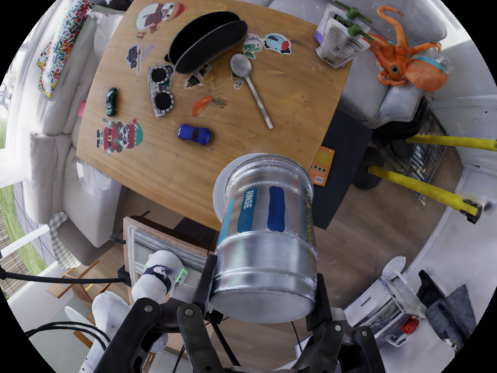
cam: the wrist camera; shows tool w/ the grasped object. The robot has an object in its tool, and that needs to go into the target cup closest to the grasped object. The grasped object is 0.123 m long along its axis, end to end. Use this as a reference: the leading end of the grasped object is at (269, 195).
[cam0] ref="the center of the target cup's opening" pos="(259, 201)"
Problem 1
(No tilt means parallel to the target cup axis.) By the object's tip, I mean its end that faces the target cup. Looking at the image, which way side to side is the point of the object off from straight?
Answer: Right

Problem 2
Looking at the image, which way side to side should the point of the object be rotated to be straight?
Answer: Left

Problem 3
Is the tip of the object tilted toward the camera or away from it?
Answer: toward

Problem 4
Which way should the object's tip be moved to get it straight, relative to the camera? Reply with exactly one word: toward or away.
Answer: away

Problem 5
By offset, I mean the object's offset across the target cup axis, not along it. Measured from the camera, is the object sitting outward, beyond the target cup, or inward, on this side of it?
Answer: Inward

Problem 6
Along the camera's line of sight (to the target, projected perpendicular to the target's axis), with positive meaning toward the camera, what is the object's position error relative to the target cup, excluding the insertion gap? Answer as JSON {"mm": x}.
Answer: {"mm": 14}

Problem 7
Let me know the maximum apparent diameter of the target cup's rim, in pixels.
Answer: 89

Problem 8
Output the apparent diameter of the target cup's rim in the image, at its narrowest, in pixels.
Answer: 84

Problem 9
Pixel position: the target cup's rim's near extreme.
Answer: (256, 155)

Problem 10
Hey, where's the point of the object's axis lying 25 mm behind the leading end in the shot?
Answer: (268, 209)

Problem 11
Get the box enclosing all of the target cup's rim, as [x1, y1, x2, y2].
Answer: [214, 155, 303, 240]

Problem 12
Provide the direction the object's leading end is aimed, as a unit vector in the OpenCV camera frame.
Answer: [0.11, -0.54, 0.84]

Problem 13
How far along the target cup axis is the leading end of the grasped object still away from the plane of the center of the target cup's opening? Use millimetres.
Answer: Can't tell exactly from this far: about 18 to 41 mm. A closer look would help.

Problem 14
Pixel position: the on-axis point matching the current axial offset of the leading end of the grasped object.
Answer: (259, 208)

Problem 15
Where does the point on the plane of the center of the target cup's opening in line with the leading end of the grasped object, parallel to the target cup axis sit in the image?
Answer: (268, 189)
